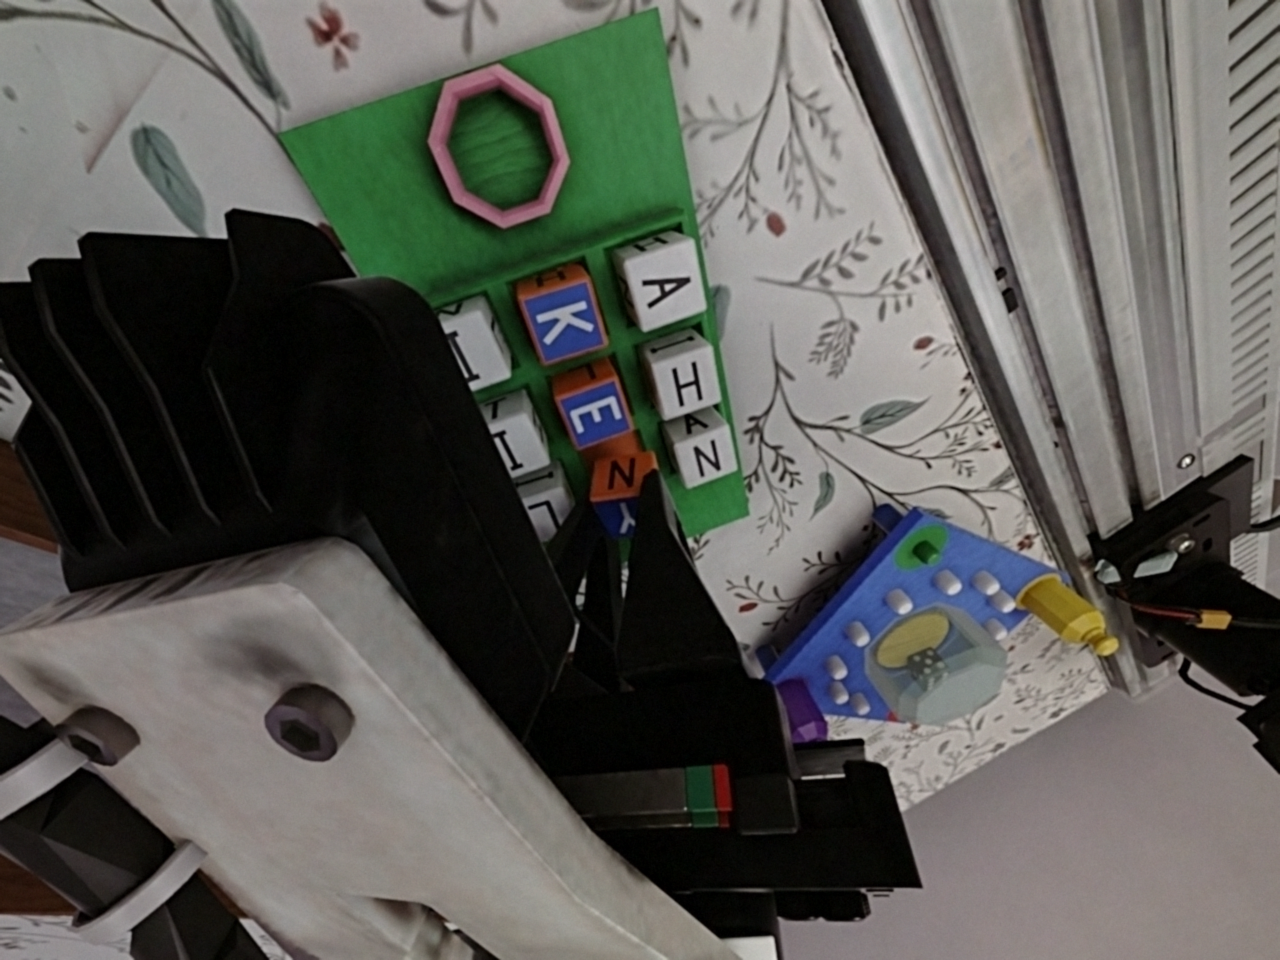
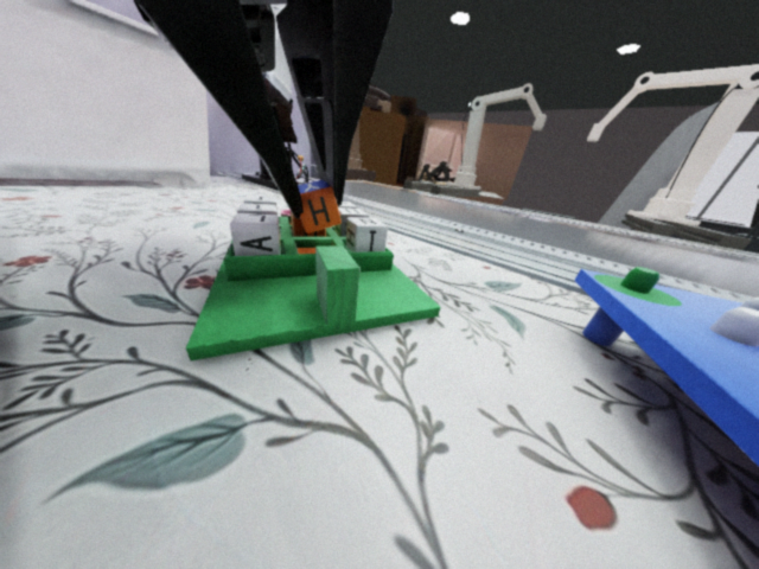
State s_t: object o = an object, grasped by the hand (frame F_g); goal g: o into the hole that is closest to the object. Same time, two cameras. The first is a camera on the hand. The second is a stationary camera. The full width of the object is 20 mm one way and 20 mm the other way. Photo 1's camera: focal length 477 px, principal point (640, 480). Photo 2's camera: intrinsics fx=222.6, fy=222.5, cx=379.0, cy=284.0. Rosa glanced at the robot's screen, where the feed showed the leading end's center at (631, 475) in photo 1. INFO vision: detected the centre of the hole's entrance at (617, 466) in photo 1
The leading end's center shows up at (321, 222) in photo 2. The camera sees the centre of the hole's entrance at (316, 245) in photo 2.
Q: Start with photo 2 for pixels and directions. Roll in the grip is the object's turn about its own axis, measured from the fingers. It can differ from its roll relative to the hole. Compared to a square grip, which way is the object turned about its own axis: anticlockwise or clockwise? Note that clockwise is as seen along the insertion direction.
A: clockwise
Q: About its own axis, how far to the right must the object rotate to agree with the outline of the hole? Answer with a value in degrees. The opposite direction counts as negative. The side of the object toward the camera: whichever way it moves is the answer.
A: 2.1
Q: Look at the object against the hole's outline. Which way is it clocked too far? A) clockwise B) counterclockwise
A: A
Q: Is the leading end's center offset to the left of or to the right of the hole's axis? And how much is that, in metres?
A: right, 0.0028 m
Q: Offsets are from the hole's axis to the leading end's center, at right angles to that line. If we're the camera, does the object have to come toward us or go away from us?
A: toward us
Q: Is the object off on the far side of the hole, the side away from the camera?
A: Yes
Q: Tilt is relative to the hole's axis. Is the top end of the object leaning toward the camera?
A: Yes
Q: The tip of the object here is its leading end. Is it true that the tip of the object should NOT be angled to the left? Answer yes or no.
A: no
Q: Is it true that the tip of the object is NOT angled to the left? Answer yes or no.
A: yes
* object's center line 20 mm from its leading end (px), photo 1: (627, 517)
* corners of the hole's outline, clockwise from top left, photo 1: (576, 452), (638, 429), (655, 480), (597, 501)
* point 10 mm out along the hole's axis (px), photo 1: (622, 481)
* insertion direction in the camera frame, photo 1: [-0.23, -0.53, 0.82]
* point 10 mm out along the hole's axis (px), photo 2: (316, 228)
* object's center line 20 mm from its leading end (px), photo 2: (310, 186)
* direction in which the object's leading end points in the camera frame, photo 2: [0.13, 0.76, 0.63]
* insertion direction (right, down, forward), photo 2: [-0.12, 0.88, 0.47]
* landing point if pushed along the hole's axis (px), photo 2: (321, 244)
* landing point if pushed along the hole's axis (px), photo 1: (623, 457)
